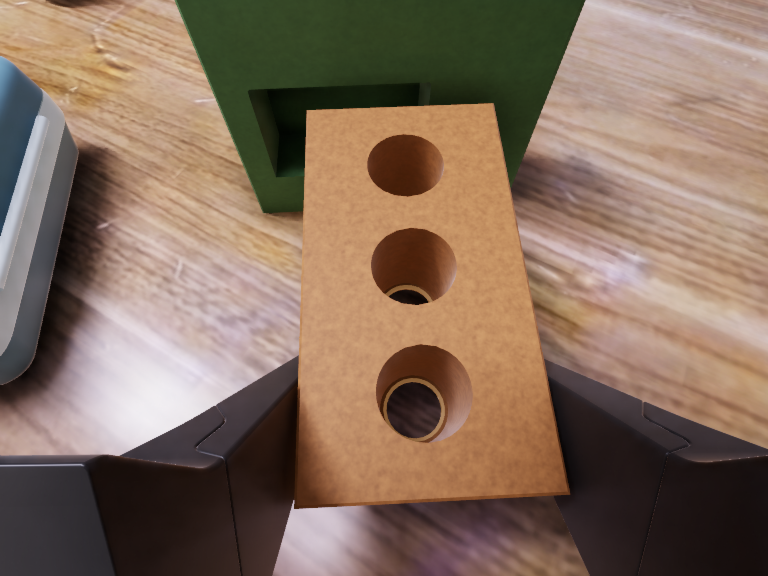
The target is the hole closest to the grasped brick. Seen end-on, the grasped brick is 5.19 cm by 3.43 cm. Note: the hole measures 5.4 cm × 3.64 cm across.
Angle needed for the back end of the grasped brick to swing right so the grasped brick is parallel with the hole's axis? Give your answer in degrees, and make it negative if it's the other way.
1
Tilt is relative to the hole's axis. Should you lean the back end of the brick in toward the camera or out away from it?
toward
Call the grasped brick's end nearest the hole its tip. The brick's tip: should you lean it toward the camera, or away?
away
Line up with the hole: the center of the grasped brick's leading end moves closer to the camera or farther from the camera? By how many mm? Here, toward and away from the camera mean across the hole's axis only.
3.1 mm farther
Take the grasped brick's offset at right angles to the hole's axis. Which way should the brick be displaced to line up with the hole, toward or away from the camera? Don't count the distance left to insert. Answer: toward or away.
away
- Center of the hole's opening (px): (345, 135)
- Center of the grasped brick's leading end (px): (398, 148)
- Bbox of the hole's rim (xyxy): [246, 82, 431, 177]
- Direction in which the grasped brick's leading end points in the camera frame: [-0.05, -0.92, 0.38]
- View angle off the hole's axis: 42 degrees
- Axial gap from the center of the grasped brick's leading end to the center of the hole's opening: 10.6 mm
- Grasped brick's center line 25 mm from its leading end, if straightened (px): (405, 211)
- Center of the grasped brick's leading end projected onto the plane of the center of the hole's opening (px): (396, 124)
